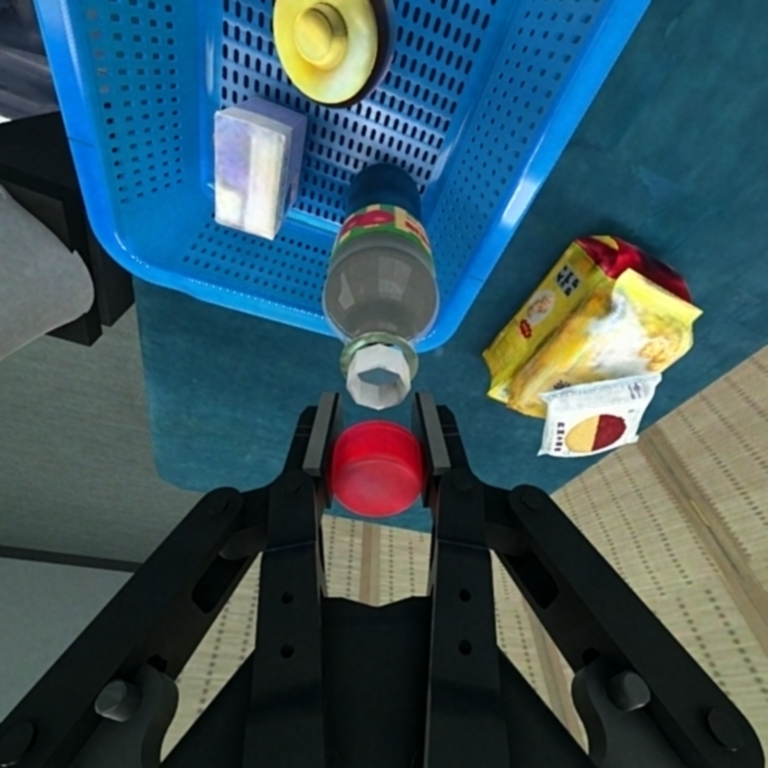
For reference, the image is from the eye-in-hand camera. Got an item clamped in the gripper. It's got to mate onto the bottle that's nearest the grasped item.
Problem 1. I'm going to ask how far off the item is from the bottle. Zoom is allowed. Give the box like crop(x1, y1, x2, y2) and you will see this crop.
crop(310, 310, 530, 530)
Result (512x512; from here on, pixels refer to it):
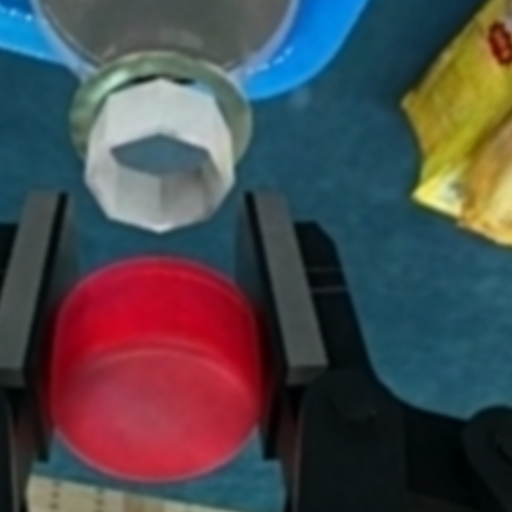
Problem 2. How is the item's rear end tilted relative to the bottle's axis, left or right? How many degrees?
right, 1 degree
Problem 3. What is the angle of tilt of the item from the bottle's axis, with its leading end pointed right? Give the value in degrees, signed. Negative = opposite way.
-1
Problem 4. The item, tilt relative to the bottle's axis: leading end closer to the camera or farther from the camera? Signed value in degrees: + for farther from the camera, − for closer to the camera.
+13
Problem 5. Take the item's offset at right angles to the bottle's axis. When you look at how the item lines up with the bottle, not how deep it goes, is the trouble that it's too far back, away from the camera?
Yes
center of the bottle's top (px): [159, 182]
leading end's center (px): [156, 337]
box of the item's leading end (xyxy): [56, 257, 256, 407]
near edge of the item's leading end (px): [158, 257]
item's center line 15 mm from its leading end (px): [156, 412]
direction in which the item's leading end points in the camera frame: [-0.01, -0.52, 0.85]
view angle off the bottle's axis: 45 degrees
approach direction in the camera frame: [0.01, -0.70, 0.72]
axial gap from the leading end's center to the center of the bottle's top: 26.6 mm
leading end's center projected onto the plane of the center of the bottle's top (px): [159, 210]
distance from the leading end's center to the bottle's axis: 7.1 mm
